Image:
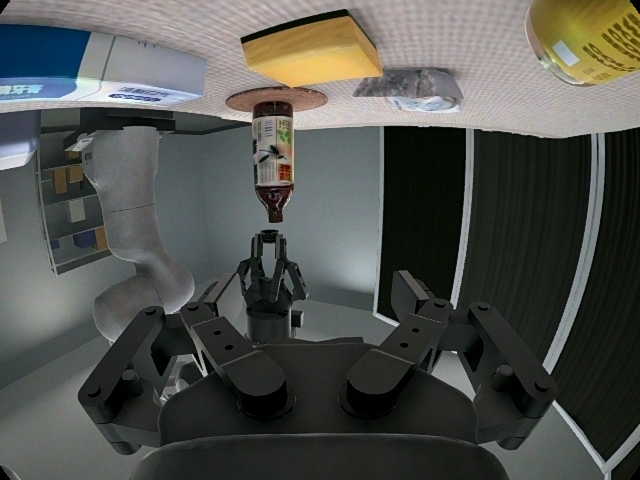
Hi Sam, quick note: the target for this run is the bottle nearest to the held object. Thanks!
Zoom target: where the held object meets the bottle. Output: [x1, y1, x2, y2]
[230, 190, 330, 290]
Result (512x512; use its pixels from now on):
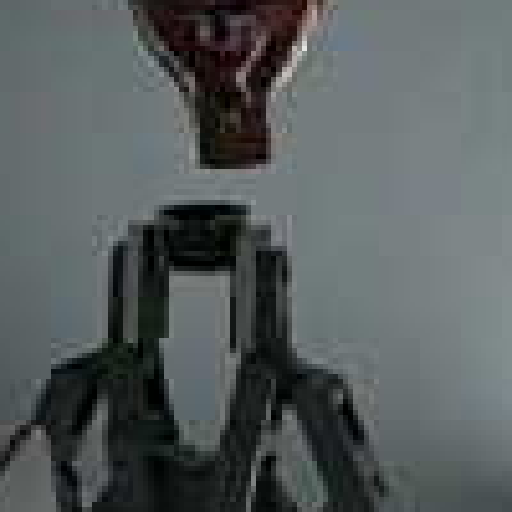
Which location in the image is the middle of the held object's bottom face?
[201, 211]
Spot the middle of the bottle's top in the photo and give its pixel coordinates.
[234, 162]
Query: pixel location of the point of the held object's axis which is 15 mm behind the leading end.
[203, 257]
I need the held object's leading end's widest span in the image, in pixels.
94 px
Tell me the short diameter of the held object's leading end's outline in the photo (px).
21 px
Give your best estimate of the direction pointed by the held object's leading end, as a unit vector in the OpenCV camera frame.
[0.00, -0.97, -0.25]
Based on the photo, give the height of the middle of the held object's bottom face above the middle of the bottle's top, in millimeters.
14.3 mm
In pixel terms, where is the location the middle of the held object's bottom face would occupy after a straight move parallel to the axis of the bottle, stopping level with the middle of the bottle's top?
[198, 166]
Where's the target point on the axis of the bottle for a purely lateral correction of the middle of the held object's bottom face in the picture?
[236, 206]
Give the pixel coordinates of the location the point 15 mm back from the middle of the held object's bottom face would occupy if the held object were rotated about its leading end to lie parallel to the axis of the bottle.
[203, 257]
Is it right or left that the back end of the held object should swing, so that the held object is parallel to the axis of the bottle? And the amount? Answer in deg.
right, 1°
